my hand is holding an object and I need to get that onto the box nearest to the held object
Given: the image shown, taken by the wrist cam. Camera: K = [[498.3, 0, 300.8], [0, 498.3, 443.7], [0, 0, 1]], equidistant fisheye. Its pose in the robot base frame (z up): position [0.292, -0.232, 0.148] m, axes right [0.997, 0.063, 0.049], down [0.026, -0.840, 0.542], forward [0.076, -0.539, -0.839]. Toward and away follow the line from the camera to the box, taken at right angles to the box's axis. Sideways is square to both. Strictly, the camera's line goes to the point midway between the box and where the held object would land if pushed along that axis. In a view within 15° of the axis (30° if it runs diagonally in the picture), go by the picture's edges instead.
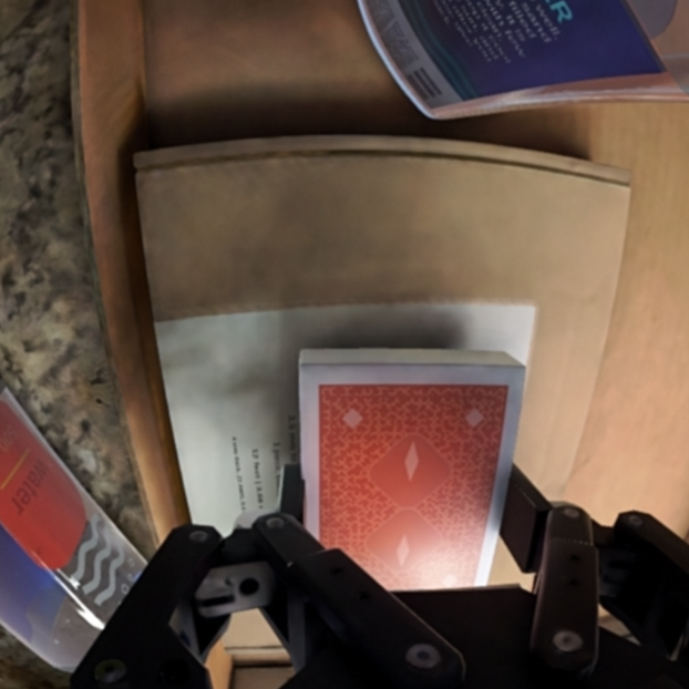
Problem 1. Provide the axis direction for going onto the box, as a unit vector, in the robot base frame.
[0.00, 0.00, -1.00]
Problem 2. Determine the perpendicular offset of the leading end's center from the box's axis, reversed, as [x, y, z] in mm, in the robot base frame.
[3.7, -6.6, 0.0]
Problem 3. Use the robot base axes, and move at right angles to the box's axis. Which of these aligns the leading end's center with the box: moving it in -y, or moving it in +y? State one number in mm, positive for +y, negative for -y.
-6.6
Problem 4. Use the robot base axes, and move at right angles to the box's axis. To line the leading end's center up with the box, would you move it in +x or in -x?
+x
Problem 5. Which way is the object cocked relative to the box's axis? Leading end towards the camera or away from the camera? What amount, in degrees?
Away, 10°
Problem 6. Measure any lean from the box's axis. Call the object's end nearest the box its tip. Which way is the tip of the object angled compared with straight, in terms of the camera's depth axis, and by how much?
Away from the camera, 10°
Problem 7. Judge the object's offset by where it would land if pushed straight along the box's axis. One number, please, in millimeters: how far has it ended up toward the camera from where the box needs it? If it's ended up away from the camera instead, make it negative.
+7.6 mm
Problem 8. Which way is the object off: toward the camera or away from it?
Toward the camera, 7.6 mm.
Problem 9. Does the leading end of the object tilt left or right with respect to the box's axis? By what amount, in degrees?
Right, 1°
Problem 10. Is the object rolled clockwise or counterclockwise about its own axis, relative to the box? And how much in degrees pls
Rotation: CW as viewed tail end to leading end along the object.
Clockwise, 1°
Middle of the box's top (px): (396, 469)
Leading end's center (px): (398, 480)
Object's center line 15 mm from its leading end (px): (405, 502)
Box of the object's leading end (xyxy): [300, 347, 505, 585]
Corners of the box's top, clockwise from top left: (130, 150), (635, 168), (514, 627), (224, 655)
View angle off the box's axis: 38°
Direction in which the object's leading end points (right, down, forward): [0.02, -0.41, 0.91]
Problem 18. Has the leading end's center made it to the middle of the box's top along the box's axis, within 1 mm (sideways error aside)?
No
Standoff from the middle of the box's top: 15.4 mm
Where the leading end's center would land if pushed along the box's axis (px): (389, 455)
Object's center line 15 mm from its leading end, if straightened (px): (407, 508)
